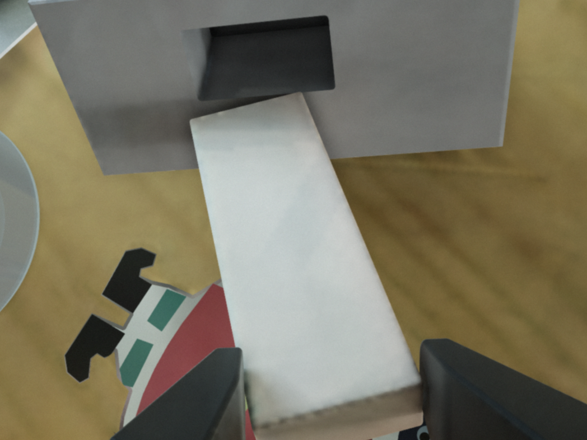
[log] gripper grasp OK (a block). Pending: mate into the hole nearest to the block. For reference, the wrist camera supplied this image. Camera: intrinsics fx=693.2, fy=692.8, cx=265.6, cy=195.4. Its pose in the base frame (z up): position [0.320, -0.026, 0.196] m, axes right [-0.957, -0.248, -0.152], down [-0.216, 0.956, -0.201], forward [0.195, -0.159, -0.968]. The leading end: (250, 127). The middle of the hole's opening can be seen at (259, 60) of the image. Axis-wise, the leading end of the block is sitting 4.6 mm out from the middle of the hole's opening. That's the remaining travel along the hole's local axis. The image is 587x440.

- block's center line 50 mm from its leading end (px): (301, 295)
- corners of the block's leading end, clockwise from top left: (188, 118), (301, 89), (308, 135), (201, 162)
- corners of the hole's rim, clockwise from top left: (178, 30), (328, 14), (335, 89), (198, 101)
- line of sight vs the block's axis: 39°
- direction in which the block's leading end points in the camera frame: [-0.20, -0.67, 0.71]
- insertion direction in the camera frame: [0.06, -0.71, 0.70]
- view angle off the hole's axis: 35°
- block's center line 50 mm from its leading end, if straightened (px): (229, 307)
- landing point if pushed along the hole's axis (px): (251, 114)

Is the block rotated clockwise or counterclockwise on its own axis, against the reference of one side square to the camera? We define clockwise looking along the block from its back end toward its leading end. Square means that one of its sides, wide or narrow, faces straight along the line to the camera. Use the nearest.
clockwise

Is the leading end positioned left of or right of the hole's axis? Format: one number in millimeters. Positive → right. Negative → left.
0

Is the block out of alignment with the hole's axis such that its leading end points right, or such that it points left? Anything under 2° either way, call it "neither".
left

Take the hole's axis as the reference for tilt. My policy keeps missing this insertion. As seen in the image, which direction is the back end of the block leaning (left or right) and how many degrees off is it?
Right, 14 degrees

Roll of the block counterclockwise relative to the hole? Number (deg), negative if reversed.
0

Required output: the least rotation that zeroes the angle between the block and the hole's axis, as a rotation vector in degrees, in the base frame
[-3, 8, -13]

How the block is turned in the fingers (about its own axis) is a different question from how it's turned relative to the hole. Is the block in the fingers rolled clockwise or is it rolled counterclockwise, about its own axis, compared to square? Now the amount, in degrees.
counterclockwise, 8°

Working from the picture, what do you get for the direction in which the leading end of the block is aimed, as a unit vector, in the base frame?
[0.48, -0.71, -0.53]

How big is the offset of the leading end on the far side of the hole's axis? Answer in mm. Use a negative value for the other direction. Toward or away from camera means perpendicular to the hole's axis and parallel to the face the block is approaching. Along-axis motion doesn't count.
15

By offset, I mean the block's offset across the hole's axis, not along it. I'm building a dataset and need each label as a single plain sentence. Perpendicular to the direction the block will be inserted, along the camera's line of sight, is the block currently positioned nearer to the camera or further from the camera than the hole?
It is positioned further from the camera.

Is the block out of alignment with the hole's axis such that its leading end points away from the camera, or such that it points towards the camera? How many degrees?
away, 4°
